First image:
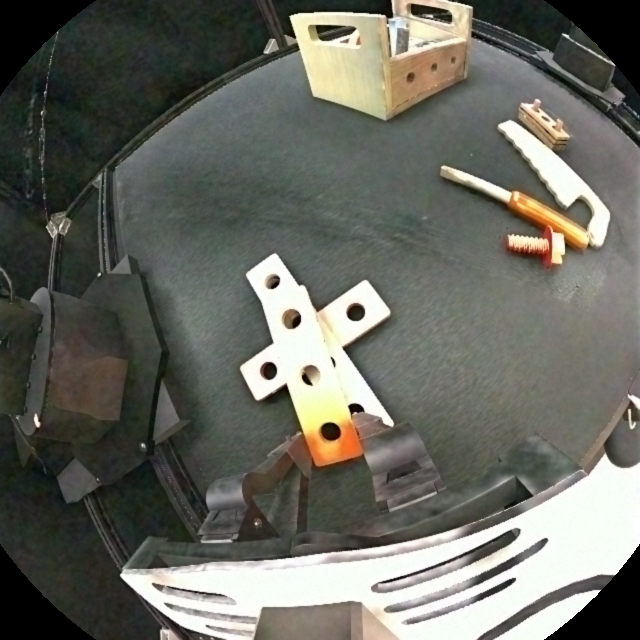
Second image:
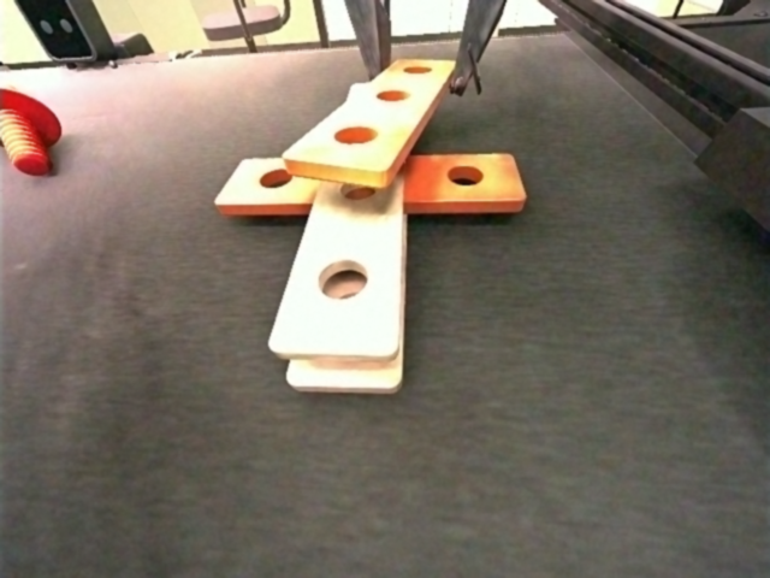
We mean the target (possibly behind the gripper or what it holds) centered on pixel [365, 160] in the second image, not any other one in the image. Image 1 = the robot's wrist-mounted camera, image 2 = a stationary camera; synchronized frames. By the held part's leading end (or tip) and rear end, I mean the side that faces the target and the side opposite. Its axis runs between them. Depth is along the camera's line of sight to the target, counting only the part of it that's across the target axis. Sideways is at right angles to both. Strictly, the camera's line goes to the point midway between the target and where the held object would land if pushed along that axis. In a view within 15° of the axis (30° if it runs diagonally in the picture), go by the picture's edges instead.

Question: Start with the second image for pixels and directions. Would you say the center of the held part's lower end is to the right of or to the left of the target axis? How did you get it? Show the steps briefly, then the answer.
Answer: Leading end at [394, 110], target at [365, 160]
Gap along the axis ≈ 7.8 mm
Pushed straight on, it lands at [395, 132]
Its miss has a component of 32.4 px to the right
Scale that way ≈ 2.62 px/mm
Offset = 32.4 / 2.62 = 12.4 mm
Answer: Right

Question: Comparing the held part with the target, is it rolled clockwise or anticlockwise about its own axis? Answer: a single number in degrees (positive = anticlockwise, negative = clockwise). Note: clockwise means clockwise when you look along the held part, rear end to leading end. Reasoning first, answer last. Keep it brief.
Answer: Across its leading end, its midline runs from [358, 108] to [433, 113]
Matched to the target, that would run from [355, 111] to [434, 110]
So it's rolled about 15° clockwise
Answer: -15

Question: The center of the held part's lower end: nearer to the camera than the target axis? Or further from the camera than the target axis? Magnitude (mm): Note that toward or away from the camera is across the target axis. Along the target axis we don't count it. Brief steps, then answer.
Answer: The second image: leading end at [394, 110], target at [365, 160]
The first image: leading end at [311, 375], target at [311, 342]
Let g be the gap along the axis, d the offset away from the second image's camera, and s the offset to the right in the second image
s ≈ 12.4 mm
In the second image it looks 15.5 mm out along the axis: 0.87 g + 0.49 d - 0.03 s = 15.5
In the first image it looks -12.5 mm out along the axis: 0.3 g - 0.93 d + 0.21 s = -12.5
Solving: g = 7.7 mm, d = 18.7 mm
Answer: 18.7 mm further

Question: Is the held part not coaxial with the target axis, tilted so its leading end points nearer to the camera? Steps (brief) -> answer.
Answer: If it were straight, the held part would be seen about 68° from end-on
It's seen about 73° from end-on
Its rear end leans 73 - 68 = 5° further from the camera, so its leading end points nearer to the camera
Answer: Yes

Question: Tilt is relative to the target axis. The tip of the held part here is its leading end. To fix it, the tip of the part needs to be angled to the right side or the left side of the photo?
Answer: It needs to be angled to the right side.
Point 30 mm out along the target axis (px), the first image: [297, 332]
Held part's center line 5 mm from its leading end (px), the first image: [309, 376]
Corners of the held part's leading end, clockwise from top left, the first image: [264, 303], [305, 286], [364, 451], [317, 465]
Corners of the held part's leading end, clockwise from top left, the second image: [283, 176], [398, 71], [457, 74], [387, 191]
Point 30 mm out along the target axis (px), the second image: [351, 56]
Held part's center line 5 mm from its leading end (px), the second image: [394, 95]
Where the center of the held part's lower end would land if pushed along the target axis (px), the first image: [314, 376]
